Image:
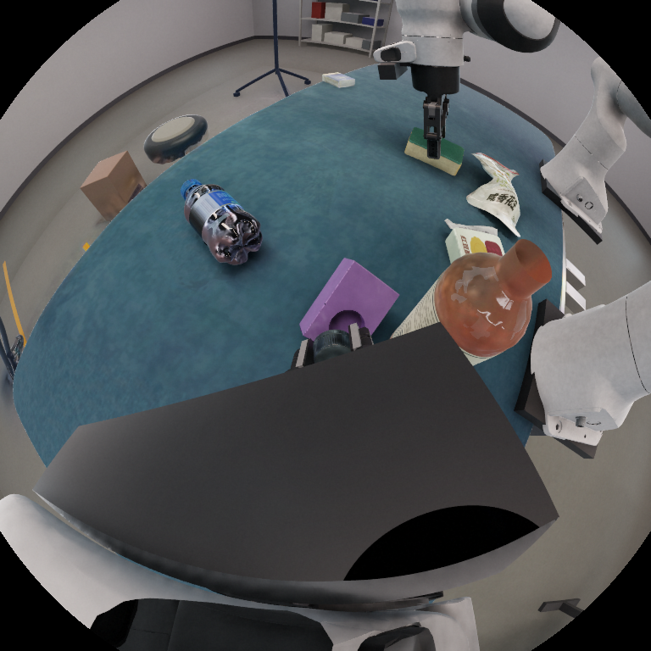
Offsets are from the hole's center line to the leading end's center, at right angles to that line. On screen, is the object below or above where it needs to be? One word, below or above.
below

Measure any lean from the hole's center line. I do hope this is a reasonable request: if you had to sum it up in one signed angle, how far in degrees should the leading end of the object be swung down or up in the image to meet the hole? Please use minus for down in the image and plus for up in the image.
-21.2°

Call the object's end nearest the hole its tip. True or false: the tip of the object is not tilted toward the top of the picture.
False

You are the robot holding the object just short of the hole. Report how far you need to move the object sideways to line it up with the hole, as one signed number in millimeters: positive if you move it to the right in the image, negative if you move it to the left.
+17 mm

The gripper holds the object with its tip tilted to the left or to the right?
The tip is tilted to the right.
